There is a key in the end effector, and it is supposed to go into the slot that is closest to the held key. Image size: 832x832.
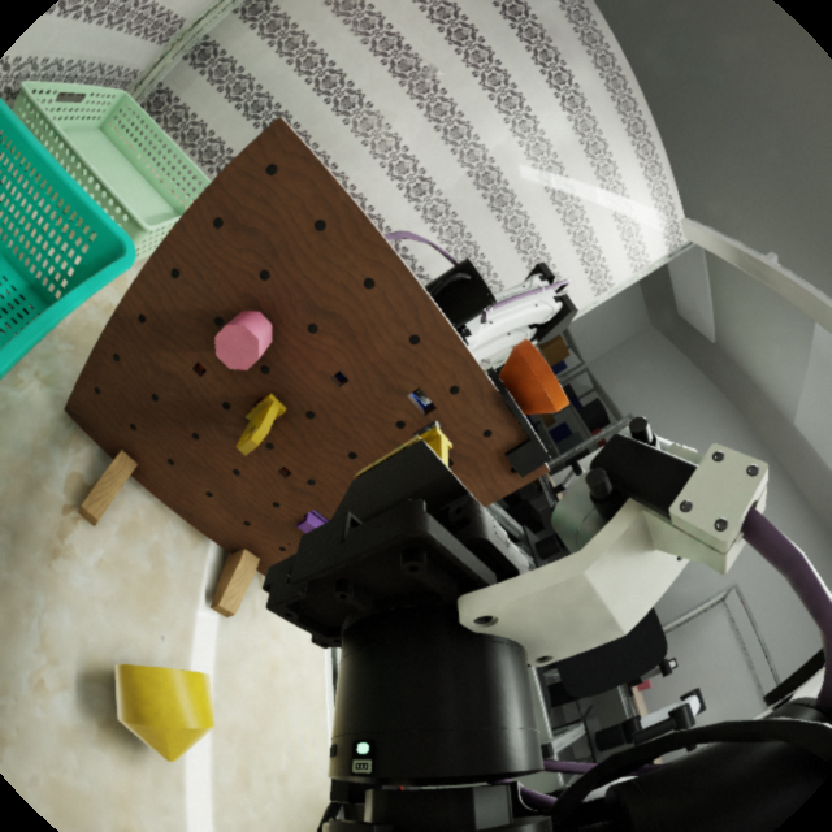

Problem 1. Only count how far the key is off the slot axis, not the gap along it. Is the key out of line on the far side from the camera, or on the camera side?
On the far side from the camera, 4.6 mm.
